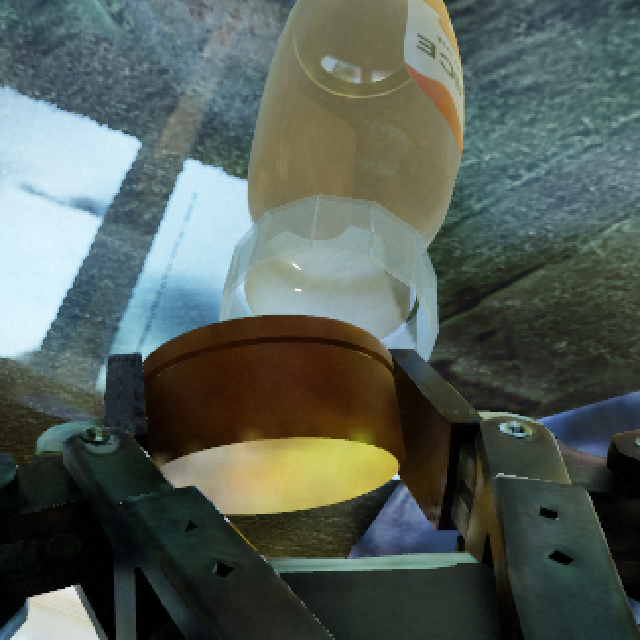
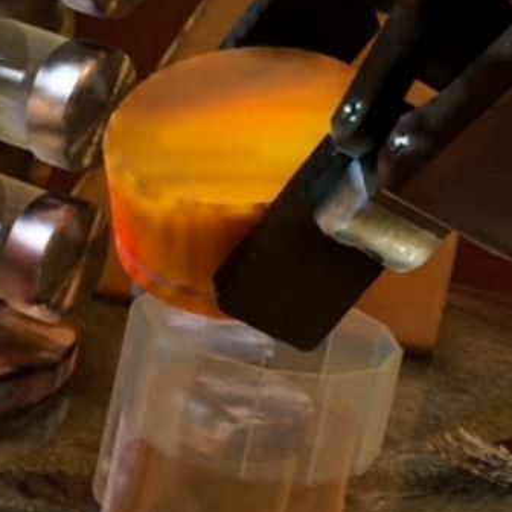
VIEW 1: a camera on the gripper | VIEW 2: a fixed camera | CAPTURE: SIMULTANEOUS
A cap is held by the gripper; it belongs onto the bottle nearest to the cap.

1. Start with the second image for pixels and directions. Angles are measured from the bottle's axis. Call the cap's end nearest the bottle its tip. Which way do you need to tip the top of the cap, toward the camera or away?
away
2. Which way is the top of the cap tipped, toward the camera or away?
toward
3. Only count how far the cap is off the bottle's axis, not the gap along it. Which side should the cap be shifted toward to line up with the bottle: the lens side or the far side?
the lens side
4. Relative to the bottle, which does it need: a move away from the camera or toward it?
toward
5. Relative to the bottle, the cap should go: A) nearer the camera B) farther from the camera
A
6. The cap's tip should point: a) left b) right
a
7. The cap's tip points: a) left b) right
b
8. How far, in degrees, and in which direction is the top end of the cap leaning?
14° to the left
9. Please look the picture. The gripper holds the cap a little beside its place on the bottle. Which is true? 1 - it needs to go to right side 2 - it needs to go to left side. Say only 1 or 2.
1
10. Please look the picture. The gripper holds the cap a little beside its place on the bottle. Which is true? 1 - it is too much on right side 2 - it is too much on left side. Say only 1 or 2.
2
